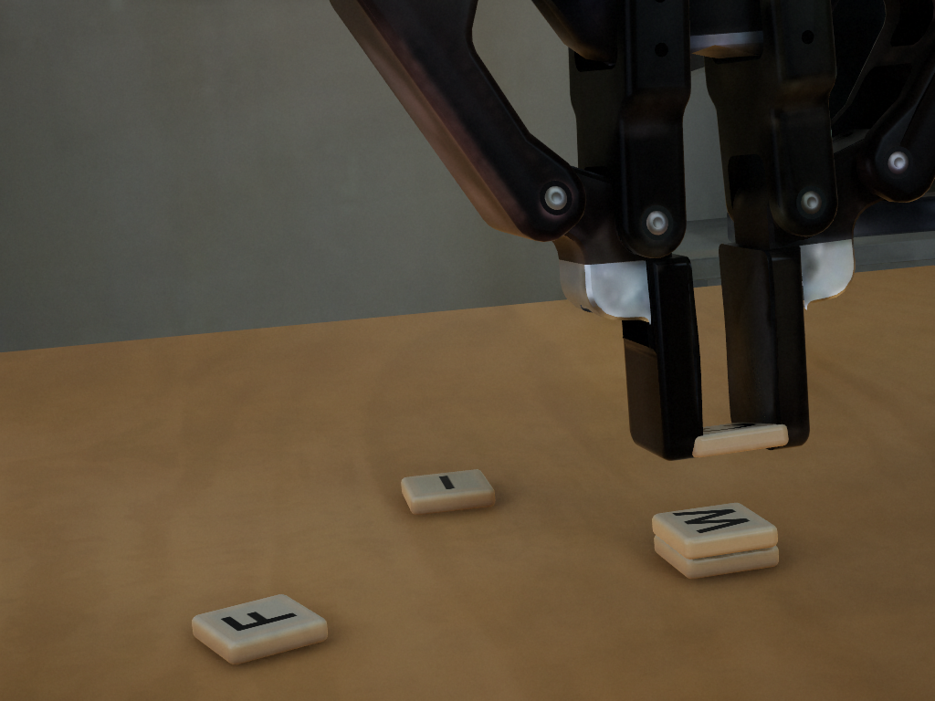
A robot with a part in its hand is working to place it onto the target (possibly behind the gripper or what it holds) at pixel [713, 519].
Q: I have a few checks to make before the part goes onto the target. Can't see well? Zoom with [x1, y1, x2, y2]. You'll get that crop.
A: [560, 380, 820, 640]
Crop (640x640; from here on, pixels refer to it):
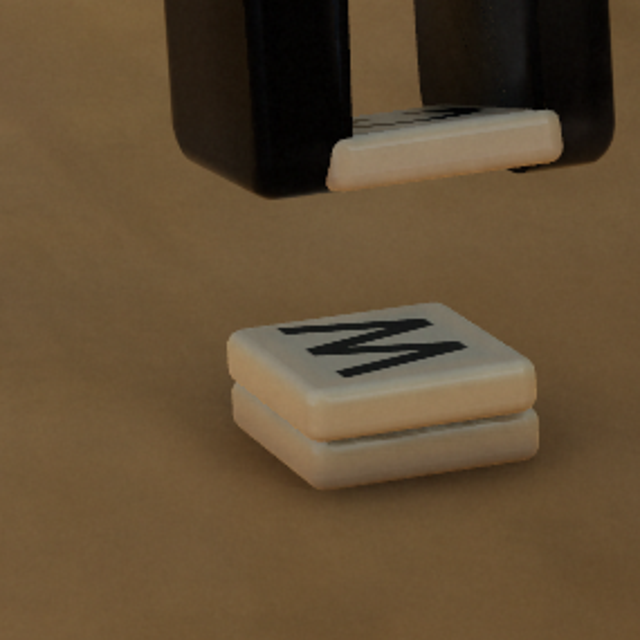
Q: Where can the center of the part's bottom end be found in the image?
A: (408, 171)
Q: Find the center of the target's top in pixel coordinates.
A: (377, 344)
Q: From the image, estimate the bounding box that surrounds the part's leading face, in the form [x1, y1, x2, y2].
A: [252, 151, 570, 194]
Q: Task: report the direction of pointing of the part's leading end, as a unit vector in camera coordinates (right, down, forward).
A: [0.12, 0.99, 0.01]
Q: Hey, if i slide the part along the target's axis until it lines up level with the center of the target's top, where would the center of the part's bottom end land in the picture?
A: (415, 339)
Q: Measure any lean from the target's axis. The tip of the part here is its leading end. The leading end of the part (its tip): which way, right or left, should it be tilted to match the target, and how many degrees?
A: Left, 4°
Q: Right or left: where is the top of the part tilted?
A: left
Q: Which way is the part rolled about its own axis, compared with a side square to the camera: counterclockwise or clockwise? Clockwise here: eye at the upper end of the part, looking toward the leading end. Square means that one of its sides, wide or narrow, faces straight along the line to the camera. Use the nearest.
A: counterclockwise
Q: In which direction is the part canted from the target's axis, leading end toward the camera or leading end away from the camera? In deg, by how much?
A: toward, 10°
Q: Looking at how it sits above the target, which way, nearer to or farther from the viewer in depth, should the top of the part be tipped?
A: Toward the viewer
